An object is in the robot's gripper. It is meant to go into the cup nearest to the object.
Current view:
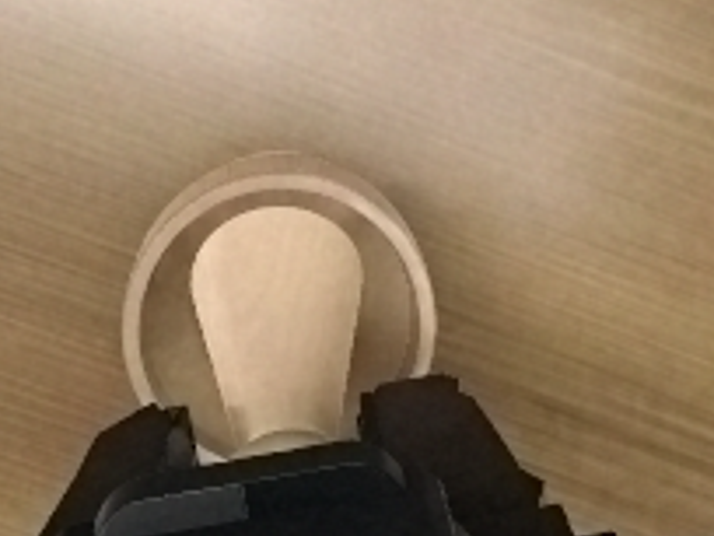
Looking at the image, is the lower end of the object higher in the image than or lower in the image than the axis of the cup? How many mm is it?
9 mm higher
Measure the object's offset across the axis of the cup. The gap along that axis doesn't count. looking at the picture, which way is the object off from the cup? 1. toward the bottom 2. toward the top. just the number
2
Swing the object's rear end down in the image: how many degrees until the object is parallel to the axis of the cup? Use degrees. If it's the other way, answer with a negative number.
-23
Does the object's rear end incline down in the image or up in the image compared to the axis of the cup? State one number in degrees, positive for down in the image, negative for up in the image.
23
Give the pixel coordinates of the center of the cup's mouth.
(280, 328)
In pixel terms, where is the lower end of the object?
(277, 279)
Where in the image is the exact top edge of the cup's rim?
(280, 188)
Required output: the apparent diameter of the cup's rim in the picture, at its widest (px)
283
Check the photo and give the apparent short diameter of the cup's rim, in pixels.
274
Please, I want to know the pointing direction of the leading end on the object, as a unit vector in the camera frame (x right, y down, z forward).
[-0.11, -0.41, 0.90]
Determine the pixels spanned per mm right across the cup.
6.6
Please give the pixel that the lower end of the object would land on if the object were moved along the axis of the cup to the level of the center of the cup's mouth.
(276, 270)
